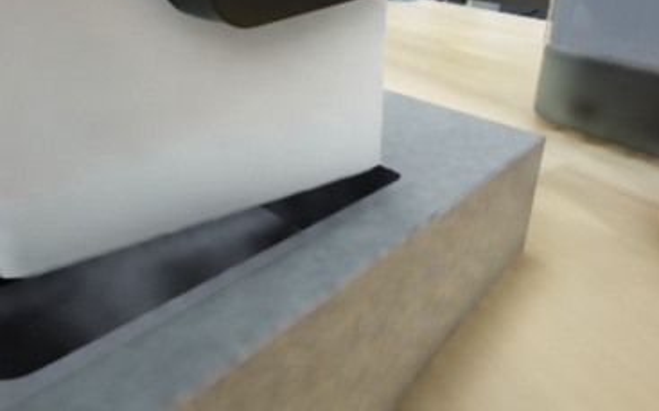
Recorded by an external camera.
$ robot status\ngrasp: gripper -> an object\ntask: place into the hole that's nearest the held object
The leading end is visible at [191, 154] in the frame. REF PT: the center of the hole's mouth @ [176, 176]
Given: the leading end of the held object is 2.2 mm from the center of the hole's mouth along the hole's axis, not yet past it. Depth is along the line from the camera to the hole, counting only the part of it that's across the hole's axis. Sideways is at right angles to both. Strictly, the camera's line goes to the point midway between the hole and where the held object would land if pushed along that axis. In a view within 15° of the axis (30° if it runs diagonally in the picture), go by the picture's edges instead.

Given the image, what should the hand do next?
Turn the object 11.8° anticlockwise, as seen from its tail end. Then push it straight in.
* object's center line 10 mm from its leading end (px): [182, 78]
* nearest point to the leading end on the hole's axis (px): [174, 161]
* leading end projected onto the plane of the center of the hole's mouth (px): [193, 169]
